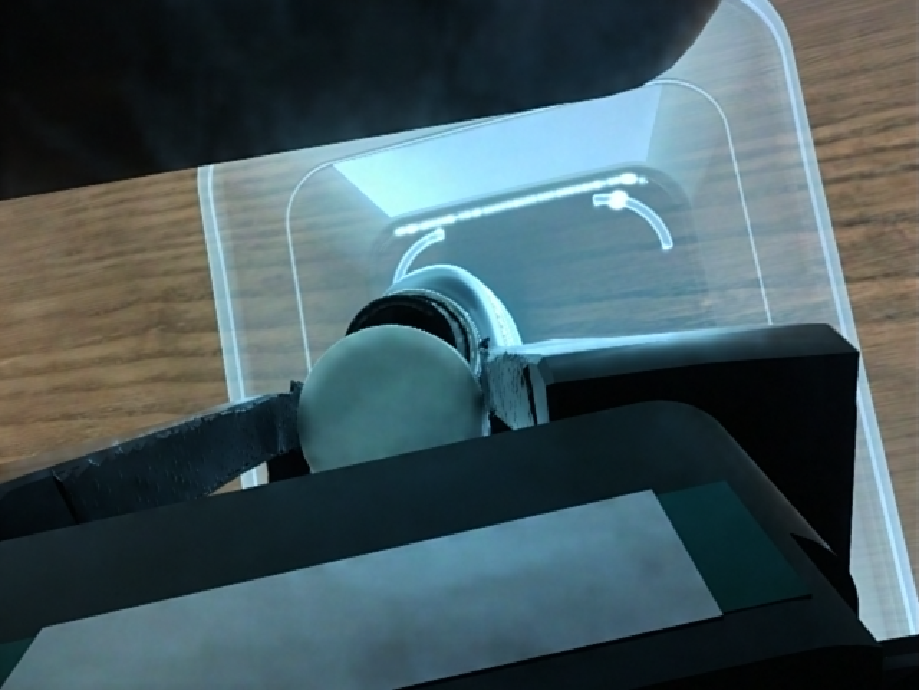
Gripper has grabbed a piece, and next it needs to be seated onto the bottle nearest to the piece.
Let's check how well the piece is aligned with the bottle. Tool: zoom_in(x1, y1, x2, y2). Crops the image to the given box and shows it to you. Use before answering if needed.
zoom_in(240, 200, 660, 620)
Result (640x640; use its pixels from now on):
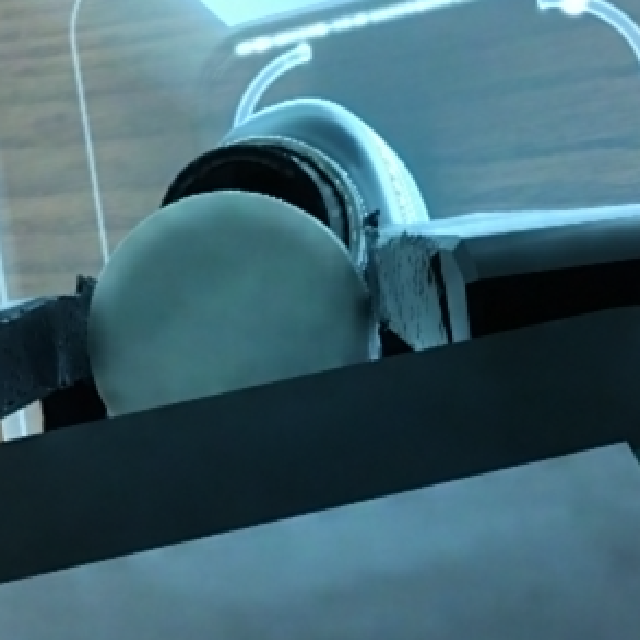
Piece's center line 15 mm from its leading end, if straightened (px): (204, 336)
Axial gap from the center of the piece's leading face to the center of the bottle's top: 18.7 mm
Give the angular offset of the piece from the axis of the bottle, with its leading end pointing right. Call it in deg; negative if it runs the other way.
-9
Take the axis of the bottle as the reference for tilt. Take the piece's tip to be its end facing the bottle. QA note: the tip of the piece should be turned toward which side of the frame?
Right
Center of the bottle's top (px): (240, 233)
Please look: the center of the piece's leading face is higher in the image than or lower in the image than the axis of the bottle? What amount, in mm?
Lower, 11.3 mm
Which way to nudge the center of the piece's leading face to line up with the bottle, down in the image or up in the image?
Up
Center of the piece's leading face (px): (244, 327)
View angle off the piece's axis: 7°
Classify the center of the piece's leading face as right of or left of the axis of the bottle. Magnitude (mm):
Right, 5.9 mm
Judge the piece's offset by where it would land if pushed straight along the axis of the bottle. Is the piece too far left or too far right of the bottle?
right
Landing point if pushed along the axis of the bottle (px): (283, 318)
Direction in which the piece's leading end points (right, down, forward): [0.03, 0.06, 1.00]
